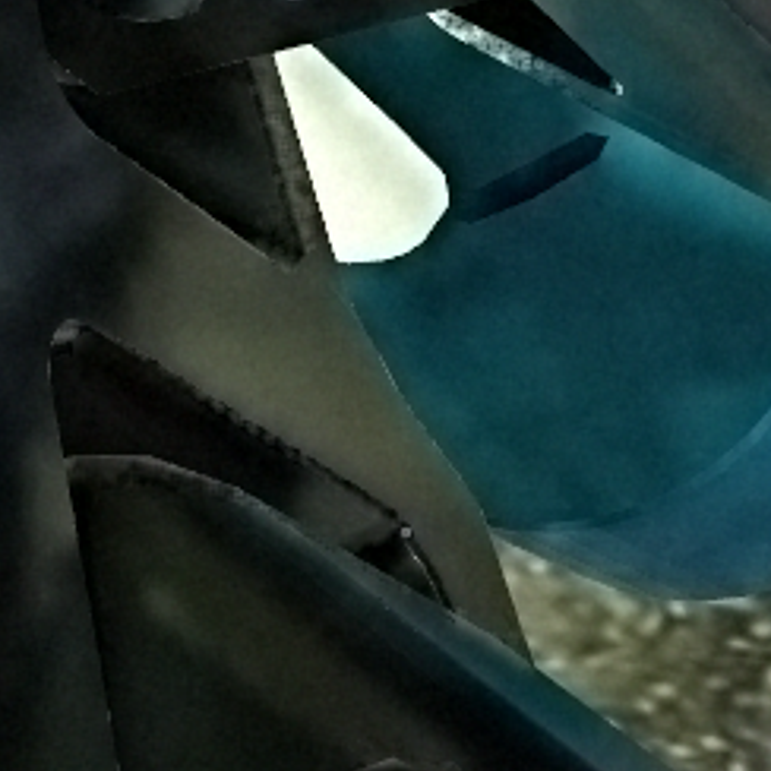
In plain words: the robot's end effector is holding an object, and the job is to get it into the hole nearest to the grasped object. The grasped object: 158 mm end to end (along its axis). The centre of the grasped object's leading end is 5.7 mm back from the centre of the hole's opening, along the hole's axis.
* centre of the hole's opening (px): (529, 180)
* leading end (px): (405, 244)
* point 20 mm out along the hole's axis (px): (403, 90)
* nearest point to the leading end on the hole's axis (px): (495, 156)
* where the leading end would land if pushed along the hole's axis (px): (441, 266)
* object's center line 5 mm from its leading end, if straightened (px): (372, 223)
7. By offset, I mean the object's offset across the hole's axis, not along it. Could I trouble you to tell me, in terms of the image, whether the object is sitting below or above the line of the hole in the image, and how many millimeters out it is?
Below, 8.9 mm
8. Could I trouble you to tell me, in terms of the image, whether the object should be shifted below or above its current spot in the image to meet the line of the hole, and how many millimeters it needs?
Above, 8.9 mm
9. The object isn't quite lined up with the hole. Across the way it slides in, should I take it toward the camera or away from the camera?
toward
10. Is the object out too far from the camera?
Yes
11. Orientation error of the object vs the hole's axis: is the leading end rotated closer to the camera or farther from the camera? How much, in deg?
closer, 13°
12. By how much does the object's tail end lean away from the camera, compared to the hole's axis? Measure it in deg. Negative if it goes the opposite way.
13
